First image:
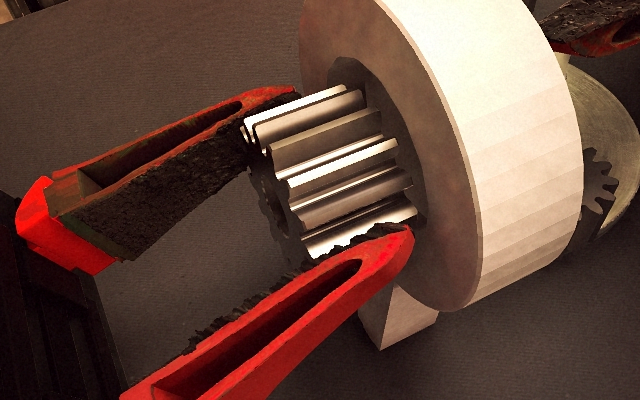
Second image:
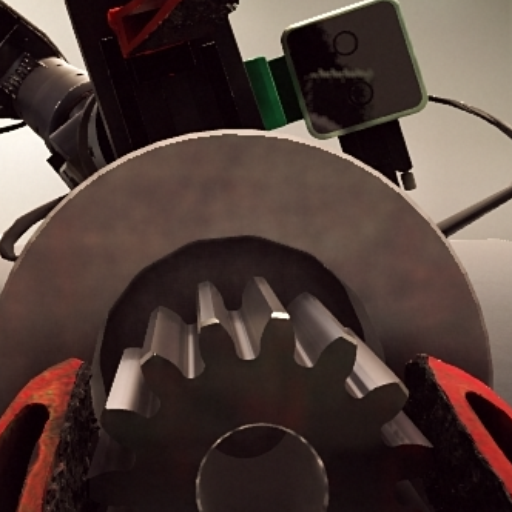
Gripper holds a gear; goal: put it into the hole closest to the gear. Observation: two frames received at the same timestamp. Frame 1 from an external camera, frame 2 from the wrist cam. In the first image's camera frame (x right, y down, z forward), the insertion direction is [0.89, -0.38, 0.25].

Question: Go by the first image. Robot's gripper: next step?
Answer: Move the gear 3.1 mm up in the image and 2.4 mm toward the camera. Then push it straight in.
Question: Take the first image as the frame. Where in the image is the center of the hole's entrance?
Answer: [371, 154]
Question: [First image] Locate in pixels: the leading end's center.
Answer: [370, 168]
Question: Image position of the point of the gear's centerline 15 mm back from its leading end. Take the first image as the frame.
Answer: [315, 190]
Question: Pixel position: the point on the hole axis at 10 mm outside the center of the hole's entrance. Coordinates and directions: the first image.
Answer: [334, 169]
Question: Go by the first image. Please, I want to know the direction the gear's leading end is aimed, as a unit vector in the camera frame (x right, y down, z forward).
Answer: [0.89, -0.37, 0.26]
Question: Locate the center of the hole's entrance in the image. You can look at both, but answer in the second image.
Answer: [237, 383]
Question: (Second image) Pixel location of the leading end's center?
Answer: [243, 409]
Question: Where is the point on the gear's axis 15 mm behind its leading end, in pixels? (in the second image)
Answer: [253, 451]
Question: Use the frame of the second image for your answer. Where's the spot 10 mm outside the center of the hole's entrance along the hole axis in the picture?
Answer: [243, 408]
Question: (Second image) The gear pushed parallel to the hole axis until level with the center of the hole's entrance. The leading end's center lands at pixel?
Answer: [243, 407]
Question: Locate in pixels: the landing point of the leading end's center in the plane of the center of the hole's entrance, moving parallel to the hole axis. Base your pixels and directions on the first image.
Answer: [373, 167]
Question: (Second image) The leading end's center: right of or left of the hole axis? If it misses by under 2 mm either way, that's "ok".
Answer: ok
